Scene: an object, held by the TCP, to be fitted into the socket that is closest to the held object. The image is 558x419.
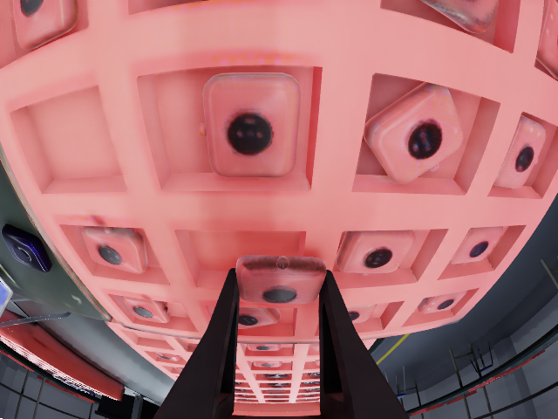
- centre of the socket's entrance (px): (242, 263)
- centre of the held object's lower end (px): (279, 274)
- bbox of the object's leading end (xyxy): [235, 252, 328, 291]
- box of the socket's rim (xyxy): [173, 228, 307, 289]
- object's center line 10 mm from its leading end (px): (280, 292)
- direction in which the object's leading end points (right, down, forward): [0.00, -0.70, 0.72]
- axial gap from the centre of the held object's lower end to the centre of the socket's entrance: 7 mm
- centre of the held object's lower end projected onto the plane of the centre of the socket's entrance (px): (279, 264)
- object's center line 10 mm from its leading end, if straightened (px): (280, 291)

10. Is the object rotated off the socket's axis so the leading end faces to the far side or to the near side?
near side

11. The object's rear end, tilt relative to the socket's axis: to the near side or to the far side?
far side

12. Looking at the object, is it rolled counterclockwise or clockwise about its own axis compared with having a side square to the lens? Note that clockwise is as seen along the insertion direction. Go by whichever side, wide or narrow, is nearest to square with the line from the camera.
clockwise
